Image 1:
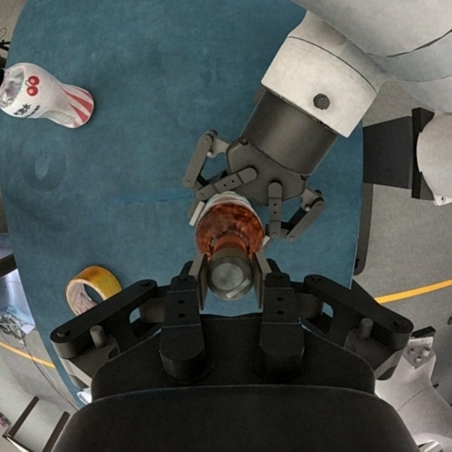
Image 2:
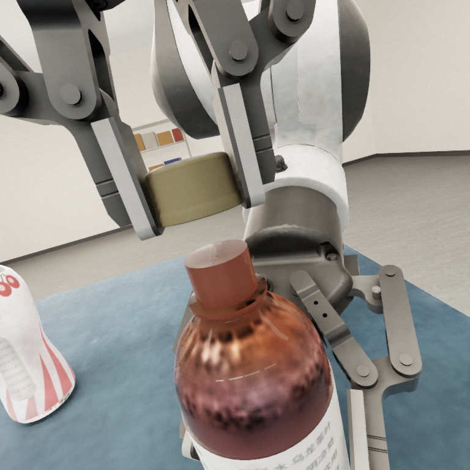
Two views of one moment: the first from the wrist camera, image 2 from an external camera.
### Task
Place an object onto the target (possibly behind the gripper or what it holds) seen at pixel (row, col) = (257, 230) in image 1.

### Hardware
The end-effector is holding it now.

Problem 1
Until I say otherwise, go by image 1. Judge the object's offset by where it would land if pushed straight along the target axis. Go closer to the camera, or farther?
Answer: Closer.
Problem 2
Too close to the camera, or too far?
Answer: Too far.
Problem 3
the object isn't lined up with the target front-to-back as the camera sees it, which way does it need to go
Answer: forward, toward the camera
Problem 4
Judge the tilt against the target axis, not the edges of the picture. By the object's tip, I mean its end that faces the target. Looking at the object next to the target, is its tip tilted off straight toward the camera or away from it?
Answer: Its tip is tilted off away from the camera.
